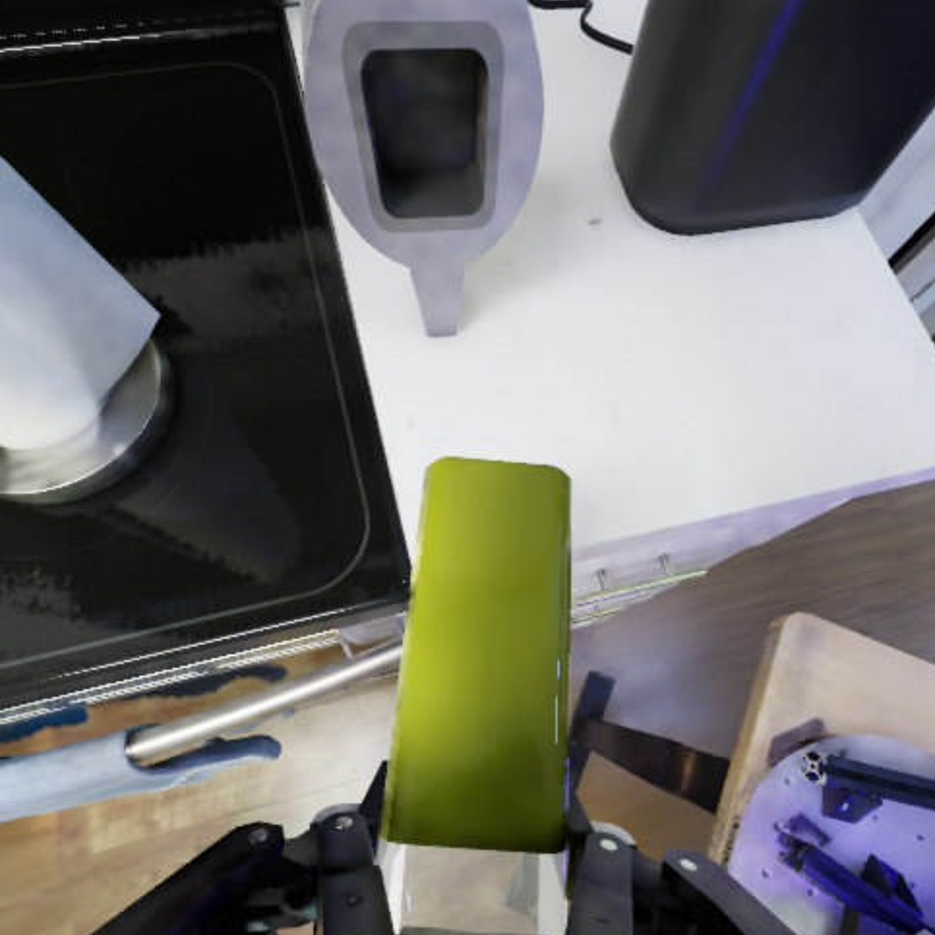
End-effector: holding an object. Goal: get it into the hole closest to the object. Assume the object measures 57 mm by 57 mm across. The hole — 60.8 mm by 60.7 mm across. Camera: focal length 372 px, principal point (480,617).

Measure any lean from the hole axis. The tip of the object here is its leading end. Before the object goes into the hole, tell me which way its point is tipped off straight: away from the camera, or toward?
Away

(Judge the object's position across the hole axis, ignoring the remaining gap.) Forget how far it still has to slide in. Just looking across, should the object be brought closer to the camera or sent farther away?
closer

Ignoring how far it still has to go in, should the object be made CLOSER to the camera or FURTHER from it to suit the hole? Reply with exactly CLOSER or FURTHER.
CLOSER

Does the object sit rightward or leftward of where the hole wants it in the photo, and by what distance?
Rightward, 8.3 mm

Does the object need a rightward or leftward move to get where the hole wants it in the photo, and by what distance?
Leftward, 8.3 mm

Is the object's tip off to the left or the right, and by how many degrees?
The right, 11°
